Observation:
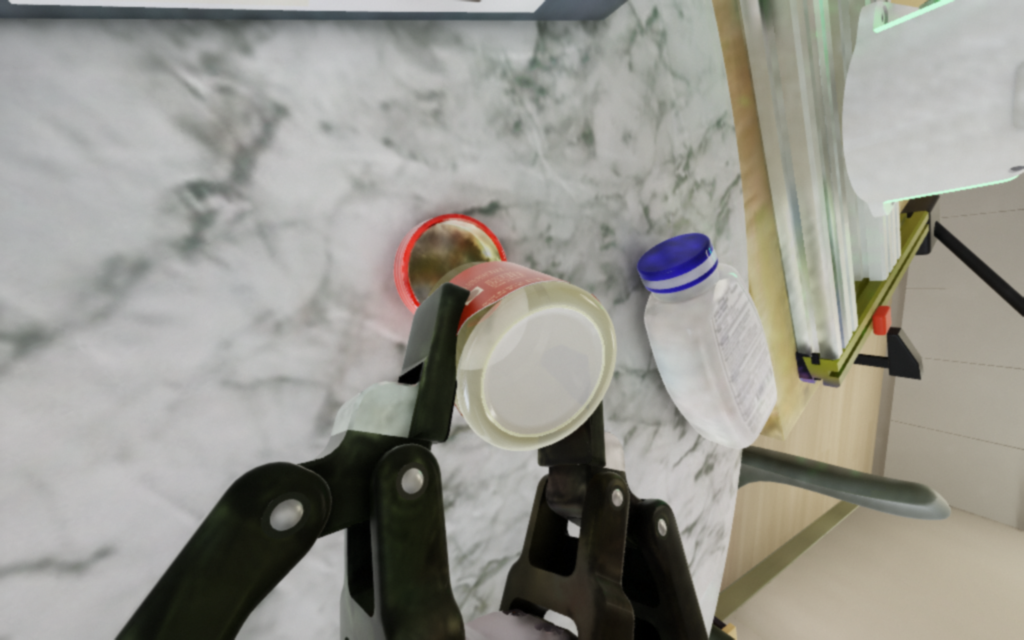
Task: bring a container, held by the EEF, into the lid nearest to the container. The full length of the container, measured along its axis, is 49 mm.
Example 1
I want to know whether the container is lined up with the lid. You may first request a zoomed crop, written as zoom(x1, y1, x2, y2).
zoom(300, 170, 630, 500)
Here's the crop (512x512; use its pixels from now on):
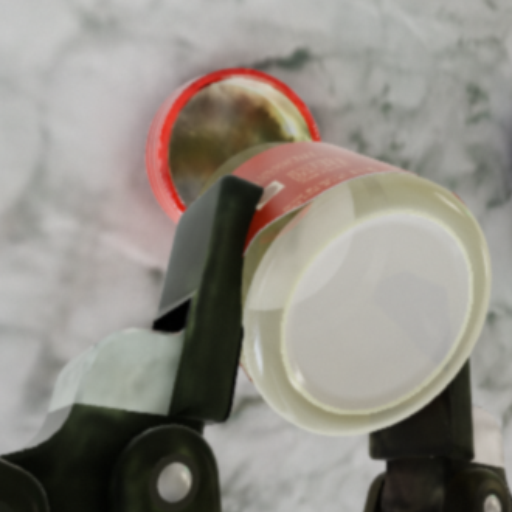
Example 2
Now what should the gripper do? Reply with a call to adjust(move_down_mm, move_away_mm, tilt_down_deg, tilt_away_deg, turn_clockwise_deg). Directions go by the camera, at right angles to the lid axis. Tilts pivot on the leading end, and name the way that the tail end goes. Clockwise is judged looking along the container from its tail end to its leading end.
adjust(-16.6, -1.5, -12, 6, 0)
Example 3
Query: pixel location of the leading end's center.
[277, 229]
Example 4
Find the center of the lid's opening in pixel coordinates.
[249, 158]
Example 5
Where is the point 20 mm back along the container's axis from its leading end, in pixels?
[312, 258]
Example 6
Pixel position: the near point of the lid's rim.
[166, 152]
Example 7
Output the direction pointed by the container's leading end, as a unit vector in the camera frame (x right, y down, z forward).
[-0.43, -0.29, 0.86]
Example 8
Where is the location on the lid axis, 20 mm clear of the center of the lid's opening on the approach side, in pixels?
[287, 155]
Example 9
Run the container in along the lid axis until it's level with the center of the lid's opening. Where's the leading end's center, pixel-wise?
[252, 225]
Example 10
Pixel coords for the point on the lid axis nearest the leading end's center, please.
[273, 156]
